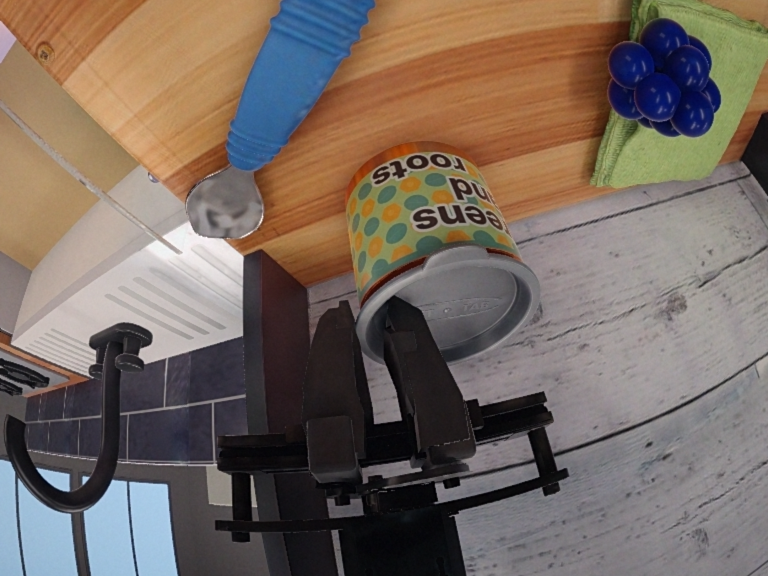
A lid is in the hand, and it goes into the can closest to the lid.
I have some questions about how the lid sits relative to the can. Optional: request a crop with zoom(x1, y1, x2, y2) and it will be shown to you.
zoom(270, 40, 620, 390)
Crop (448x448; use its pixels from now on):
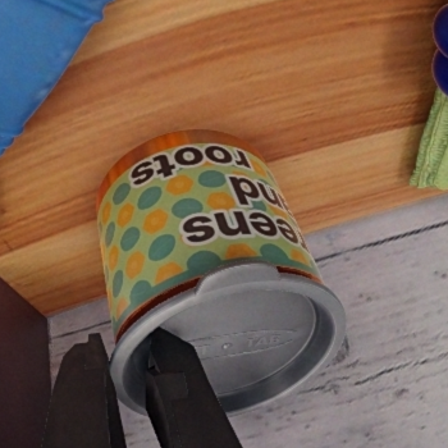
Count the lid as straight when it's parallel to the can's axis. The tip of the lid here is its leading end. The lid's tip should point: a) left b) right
b
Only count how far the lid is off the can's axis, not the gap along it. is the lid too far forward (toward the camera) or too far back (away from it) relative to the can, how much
too far forward, 3.8 mm
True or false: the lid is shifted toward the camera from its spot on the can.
True
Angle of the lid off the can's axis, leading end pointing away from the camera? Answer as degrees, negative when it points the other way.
9
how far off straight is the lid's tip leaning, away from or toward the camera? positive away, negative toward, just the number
+9°
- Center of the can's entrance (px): [224, 332]
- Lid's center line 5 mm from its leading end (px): [230, 360]
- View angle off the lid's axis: 57°
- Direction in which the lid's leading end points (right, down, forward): [-0.14, -0.76, 0.63]
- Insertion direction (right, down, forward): [-0.15, -0.86, 0.49]
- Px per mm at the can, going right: 3.5
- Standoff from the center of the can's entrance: 5.7 mm
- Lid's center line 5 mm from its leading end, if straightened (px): [230, 361]
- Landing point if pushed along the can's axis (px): [221, 326]
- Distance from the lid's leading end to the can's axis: 3.8 mm
